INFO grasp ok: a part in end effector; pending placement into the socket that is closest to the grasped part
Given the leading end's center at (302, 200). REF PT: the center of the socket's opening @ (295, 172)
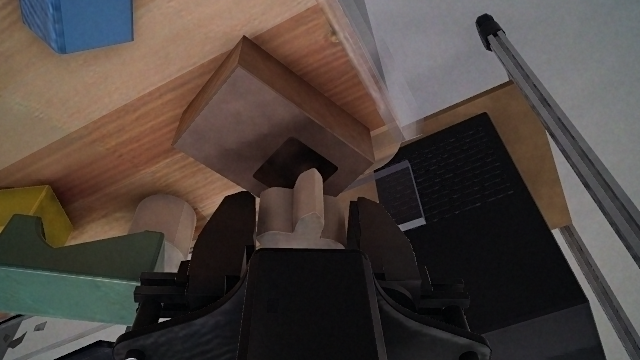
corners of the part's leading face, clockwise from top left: (258, 192), (314, 166), (345, 207), (291, 230)
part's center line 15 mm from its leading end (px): (302, 227)
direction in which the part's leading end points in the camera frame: [-0.02, -0.63, 0.78]
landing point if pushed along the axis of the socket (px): (302, 183)
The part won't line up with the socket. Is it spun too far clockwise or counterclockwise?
It's spun 20° too far clockwise.
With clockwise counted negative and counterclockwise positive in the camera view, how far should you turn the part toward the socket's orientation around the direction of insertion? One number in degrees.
+20°
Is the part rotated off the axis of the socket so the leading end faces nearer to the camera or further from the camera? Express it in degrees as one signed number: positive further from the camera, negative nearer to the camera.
-1
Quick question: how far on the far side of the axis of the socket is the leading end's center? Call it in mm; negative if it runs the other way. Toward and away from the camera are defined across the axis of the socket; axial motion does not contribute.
5.7
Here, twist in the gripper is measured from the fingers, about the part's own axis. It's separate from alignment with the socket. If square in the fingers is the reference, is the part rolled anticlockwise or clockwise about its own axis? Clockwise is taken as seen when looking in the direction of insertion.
anticlockwise
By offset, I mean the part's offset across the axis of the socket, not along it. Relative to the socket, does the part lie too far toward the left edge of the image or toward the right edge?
It lies too far toward the right edge.
